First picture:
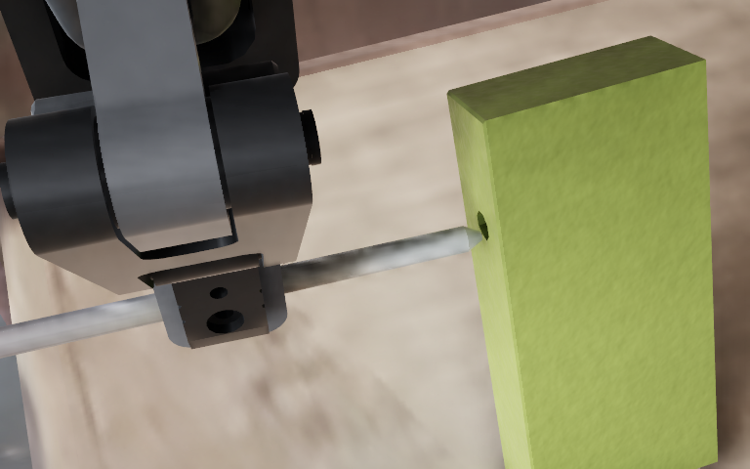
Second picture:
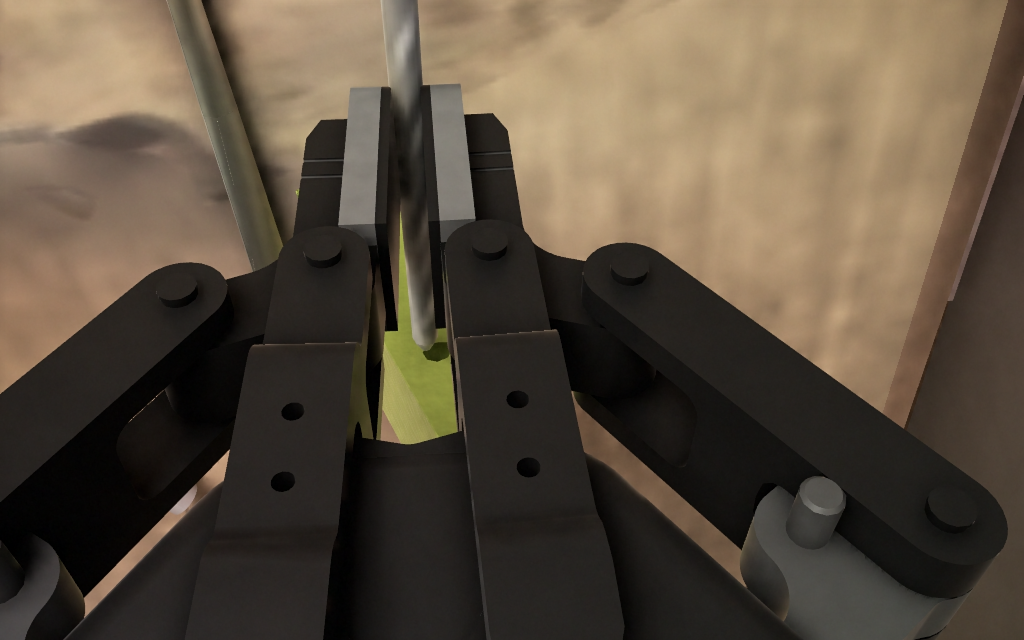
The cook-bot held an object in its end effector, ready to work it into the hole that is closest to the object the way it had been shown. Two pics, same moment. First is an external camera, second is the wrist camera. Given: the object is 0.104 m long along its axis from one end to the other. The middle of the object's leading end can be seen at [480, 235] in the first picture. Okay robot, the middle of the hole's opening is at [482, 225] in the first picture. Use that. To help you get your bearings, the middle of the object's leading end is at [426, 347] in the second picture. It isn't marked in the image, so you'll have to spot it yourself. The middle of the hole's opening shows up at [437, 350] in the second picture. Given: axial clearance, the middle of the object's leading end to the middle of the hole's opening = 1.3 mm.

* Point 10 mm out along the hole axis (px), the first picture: [435, 239]
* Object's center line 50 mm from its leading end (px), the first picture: [228, 291]
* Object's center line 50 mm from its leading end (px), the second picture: [410, 144]
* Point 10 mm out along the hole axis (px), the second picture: [430, 316]
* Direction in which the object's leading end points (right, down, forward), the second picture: [-0.01, 0.72, 0.70]
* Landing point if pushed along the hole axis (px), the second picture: [427, 351]
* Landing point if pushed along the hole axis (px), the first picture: [487, 233]
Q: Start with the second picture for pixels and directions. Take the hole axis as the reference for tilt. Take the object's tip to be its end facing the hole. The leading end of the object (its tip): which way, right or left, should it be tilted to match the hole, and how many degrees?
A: Right, 5°
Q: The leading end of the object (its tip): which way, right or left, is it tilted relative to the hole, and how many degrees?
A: Left, 5°
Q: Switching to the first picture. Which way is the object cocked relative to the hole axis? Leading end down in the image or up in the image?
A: Down
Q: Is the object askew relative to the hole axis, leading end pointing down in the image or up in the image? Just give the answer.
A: Down
